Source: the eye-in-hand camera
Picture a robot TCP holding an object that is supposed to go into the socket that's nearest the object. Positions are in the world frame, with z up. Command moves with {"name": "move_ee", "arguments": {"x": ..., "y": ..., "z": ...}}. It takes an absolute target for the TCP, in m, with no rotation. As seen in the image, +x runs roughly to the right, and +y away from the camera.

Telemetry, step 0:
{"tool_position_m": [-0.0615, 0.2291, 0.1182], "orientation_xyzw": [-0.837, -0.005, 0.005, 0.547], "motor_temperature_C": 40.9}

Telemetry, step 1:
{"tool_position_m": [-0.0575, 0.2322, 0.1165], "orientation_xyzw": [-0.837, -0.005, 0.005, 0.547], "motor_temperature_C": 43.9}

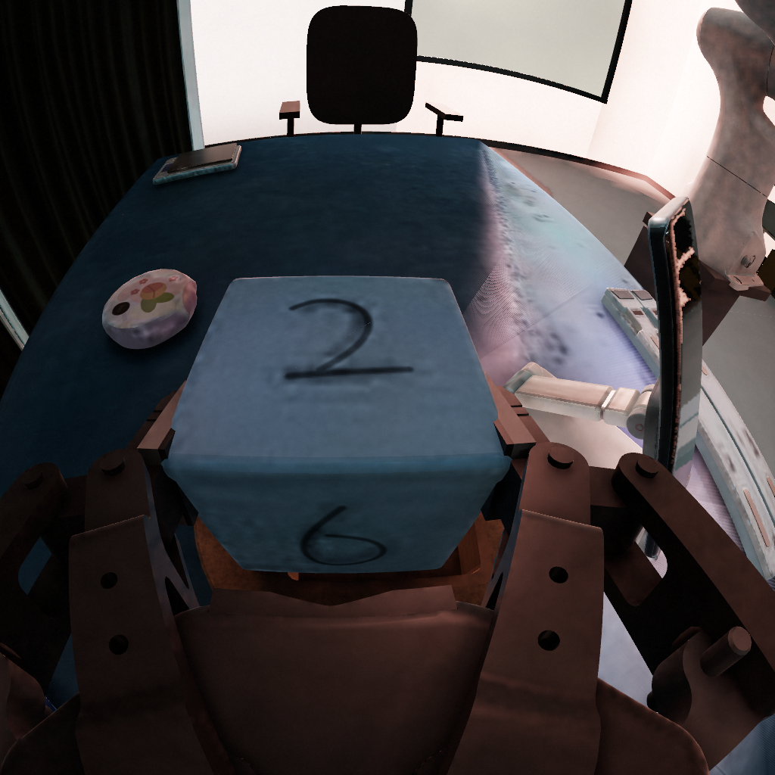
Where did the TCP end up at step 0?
[-0.0615, 0.2291, 0.1182]
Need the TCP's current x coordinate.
-0.0575
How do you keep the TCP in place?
{"name": "move_ee", "arguments": {"x": -0.0575, "y": 0.2322, "z": 0.1165}}
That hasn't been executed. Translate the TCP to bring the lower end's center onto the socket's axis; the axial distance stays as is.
{"name": "move_ee", "arguments": {"x": -0.0414, "y": 0.2327, "z": 0.1165}}
